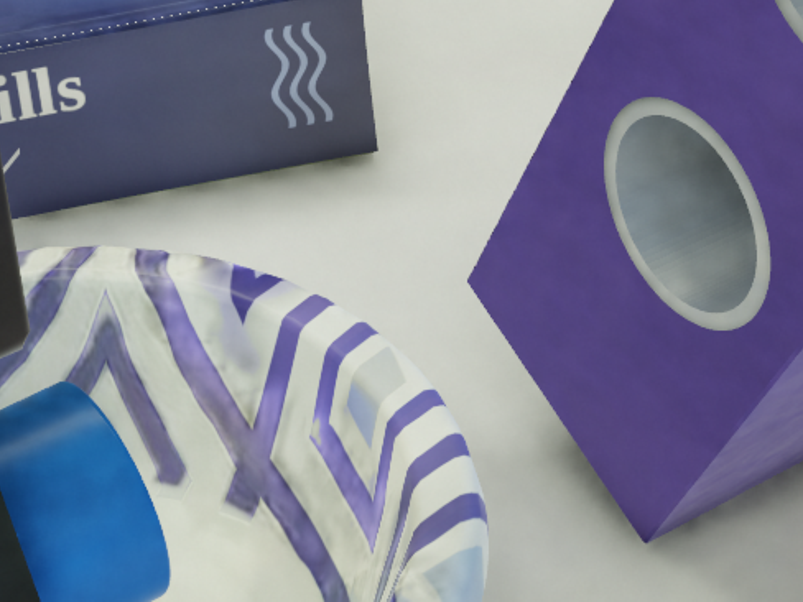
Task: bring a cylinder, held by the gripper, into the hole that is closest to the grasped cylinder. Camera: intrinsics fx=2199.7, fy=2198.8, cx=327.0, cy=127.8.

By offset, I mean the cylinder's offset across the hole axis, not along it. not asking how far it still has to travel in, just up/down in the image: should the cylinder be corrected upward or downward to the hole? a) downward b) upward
b
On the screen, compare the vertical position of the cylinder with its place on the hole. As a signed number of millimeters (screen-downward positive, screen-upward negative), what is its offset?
+2.0 mm
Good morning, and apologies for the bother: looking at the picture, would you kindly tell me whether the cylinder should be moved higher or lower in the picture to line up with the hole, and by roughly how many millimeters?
Higher, by 2.0 mm
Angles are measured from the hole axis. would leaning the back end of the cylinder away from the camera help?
no
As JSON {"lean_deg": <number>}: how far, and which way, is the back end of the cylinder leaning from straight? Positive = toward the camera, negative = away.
{"lean_deg": -4}
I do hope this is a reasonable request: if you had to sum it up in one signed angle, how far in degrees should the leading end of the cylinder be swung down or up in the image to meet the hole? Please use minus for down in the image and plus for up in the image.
-3°
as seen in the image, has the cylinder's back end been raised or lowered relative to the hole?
it's been lowered.
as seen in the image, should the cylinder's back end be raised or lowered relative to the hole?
it should be raised.
